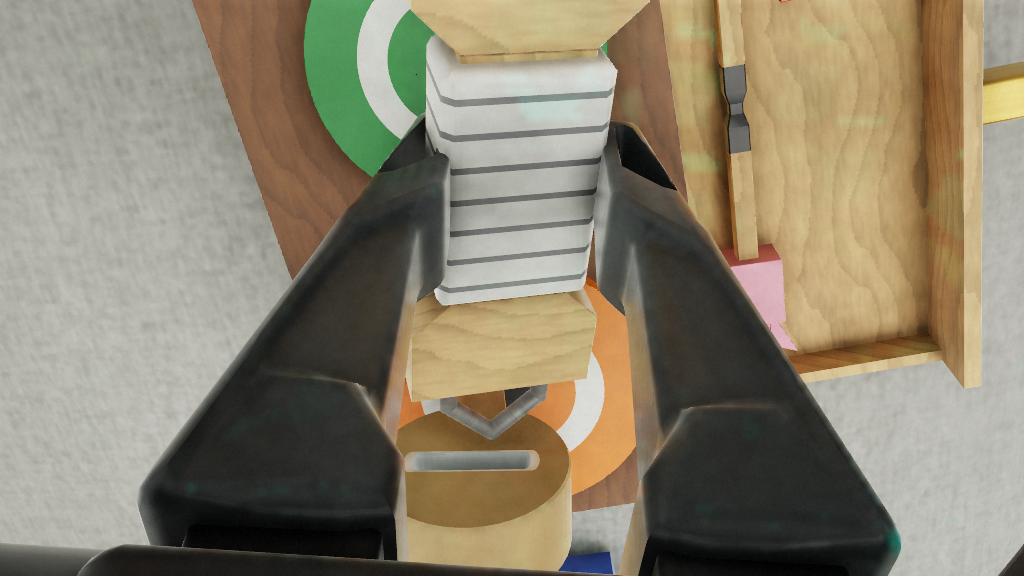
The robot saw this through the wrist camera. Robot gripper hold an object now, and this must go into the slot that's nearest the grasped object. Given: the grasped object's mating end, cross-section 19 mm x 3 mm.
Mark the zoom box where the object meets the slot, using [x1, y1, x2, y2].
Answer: [230, 56, 750, 576]
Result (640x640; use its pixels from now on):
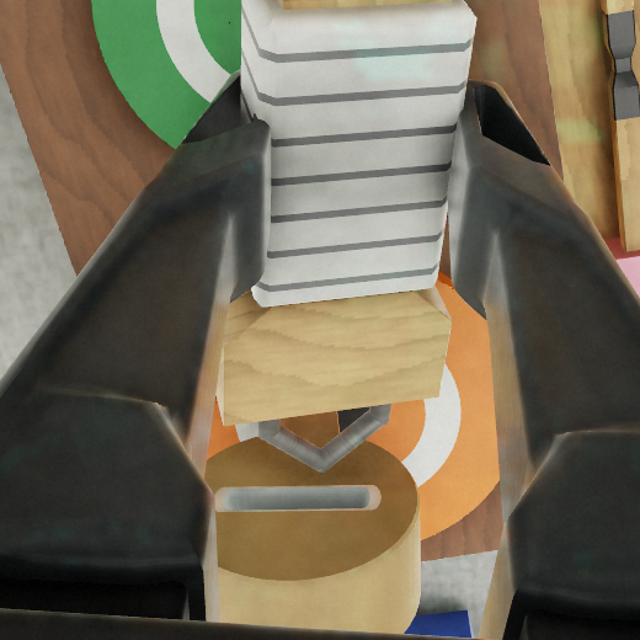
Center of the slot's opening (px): [296, 498]
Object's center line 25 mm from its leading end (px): [331, 340]
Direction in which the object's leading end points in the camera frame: [-0.07, 0.77, 0.63]
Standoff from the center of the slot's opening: 2.3 mm
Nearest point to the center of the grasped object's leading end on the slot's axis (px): [295, 485]
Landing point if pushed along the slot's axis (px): [321, 480]
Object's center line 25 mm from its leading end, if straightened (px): [312, 317]
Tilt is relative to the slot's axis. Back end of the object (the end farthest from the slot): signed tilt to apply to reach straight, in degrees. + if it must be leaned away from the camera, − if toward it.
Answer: 13°
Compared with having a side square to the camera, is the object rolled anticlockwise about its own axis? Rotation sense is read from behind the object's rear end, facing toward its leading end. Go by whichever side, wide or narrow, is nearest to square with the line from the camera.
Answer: Yes
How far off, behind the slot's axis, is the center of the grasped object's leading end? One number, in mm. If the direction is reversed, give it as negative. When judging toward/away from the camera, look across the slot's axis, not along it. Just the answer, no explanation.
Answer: 3.7
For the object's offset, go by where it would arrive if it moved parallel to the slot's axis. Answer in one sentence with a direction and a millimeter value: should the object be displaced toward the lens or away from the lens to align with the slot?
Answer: It should be displaced 3.7 mm toward the lens.
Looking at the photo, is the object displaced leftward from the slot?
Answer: No
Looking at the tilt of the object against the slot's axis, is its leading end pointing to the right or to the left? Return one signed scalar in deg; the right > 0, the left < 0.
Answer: -5
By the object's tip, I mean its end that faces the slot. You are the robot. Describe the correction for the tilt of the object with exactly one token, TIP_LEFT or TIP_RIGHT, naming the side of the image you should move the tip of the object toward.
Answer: TIP_RIGHT
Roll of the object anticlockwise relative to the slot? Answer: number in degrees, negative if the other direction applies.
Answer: 16
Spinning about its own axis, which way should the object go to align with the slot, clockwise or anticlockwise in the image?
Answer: It should go clockwise.
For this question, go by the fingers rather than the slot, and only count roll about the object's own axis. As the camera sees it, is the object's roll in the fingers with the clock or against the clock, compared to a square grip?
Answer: against the clock
